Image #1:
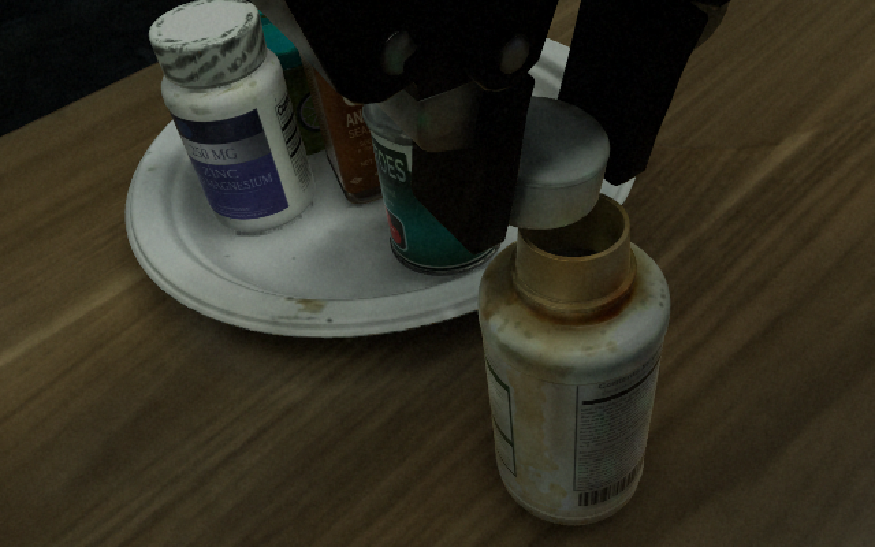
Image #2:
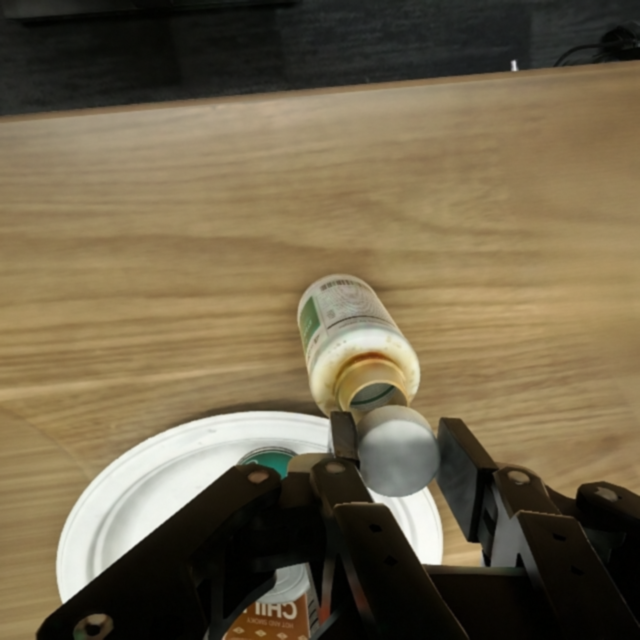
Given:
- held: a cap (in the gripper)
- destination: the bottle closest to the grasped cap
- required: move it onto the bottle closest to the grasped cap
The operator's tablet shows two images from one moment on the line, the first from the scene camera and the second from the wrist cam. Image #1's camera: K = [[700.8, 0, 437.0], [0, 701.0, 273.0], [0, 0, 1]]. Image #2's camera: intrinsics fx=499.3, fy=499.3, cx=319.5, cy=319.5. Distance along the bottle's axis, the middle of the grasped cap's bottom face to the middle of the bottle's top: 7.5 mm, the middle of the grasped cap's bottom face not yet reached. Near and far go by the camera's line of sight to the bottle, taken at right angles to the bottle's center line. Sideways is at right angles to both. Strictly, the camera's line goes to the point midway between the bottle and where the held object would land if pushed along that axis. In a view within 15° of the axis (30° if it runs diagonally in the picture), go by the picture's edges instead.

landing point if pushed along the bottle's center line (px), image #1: (530, 210)
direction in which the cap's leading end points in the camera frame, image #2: [-0.04, -0.20, 0.98]
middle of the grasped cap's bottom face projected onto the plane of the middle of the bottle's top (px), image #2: (386, 430)
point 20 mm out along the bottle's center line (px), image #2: (392, 444)

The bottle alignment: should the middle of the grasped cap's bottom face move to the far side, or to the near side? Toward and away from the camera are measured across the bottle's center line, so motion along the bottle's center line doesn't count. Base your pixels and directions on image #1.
near side

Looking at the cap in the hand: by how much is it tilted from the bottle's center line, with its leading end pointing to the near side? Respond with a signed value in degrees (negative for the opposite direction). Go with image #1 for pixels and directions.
-4
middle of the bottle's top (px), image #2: (378, 409)
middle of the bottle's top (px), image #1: (573, 222)
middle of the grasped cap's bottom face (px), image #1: (529, 181)
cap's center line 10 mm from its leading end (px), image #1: (537, 142)

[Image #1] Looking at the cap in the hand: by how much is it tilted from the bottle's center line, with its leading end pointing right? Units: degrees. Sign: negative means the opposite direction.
-10

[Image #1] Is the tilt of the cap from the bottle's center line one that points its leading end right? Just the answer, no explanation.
no
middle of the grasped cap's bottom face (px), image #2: (391, 443)
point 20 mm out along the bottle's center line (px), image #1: (575, 139)

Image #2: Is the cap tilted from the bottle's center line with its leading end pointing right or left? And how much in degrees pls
0 degrees

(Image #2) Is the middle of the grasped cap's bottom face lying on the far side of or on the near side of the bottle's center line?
far side

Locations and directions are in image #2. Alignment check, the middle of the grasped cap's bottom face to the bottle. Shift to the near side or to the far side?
near side
